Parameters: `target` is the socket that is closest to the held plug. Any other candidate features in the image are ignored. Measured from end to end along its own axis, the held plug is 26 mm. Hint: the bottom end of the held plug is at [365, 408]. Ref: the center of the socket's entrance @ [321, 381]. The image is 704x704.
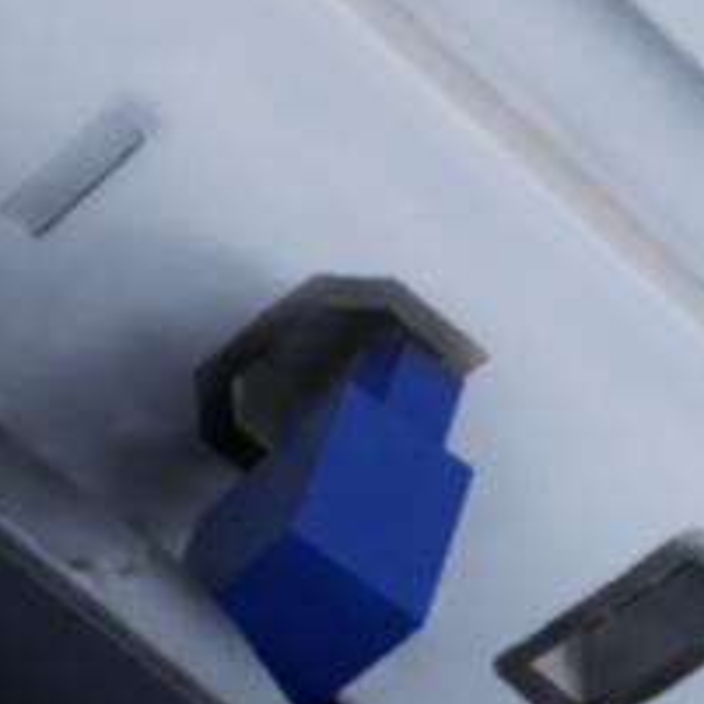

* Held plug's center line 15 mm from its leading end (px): [318, 536]
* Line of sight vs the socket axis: 37 degrees
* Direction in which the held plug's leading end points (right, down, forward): [0.28, -0.61, 0.74]
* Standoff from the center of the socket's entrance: 2.9 mm
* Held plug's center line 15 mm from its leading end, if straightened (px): [347, 527]
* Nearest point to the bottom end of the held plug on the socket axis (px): [317, 402]
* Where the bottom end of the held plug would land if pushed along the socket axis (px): [368, 386]
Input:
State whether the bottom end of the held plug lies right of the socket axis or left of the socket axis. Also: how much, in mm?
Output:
3.8 mm right
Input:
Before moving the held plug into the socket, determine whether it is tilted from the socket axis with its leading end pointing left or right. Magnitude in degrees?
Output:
8 degrees right
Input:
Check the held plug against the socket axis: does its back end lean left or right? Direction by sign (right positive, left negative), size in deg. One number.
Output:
-8
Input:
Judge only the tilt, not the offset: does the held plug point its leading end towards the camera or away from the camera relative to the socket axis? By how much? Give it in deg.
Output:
6 degrees towards
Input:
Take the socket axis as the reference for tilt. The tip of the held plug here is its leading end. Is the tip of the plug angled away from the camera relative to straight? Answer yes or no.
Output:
no
